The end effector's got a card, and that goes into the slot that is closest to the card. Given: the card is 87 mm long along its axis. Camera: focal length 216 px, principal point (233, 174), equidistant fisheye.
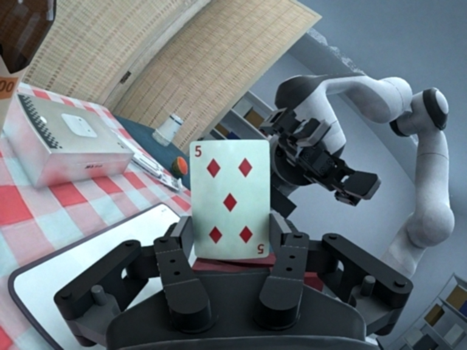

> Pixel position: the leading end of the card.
(231, 258)
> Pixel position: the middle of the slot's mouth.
(255, 265)
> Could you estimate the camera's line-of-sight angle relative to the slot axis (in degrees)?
67
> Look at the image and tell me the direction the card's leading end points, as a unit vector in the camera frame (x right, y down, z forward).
[0.02, 1.00, 0.05]
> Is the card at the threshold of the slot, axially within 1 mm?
No
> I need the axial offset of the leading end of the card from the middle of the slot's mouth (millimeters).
5.8
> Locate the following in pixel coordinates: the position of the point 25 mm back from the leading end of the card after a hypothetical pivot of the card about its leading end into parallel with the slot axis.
(234, 226)
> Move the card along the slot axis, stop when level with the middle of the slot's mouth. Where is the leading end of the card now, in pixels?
(230, 265)
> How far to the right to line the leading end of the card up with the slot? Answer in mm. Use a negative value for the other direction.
19.0
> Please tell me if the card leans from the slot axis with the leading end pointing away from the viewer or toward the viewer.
Away
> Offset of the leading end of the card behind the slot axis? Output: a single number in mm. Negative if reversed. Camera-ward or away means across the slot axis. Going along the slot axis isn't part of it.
-4.6
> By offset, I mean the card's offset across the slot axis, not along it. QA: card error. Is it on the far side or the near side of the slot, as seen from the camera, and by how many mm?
Near side, 4.6 mm
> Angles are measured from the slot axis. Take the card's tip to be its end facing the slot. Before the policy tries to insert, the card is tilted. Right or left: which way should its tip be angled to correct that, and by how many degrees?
Left, 5 degrees
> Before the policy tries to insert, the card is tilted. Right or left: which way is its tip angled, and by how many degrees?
Right, 5 degrees
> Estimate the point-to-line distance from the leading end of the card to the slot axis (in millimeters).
19.5
